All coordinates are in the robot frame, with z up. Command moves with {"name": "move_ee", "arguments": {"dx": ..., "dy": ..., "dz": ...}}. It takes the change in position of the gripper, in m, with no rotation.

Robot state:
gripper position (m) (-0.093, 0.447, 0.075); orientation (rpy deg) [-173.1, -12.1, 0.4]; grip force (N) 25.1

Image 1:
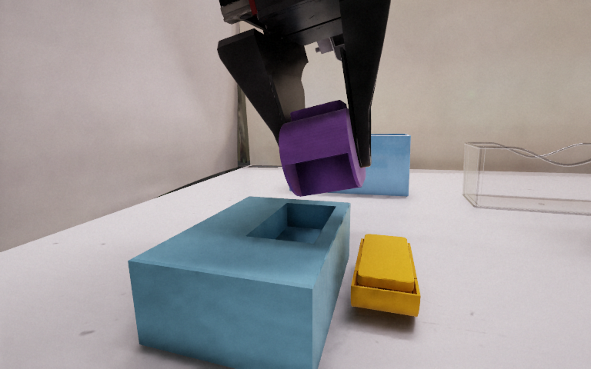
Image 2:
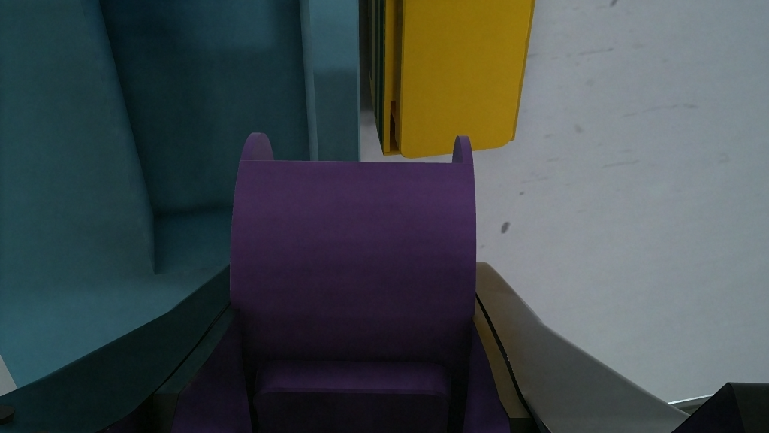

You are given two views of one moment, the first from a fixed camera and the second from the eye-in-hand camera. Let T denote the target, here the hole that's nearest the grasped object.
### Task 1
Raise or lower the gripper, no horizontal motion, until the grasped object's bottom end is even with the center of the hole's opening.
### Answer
{"name": "move_ee", "arguments": {"dx": 0.000, "dy": 0.000, "dz": -0.022}}

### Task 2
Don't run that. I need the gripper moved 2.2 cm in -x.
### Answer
{"name": "move_ee", "arguments": {"dx": -0.022, "dy": 0.000, "dz": 0.000}}
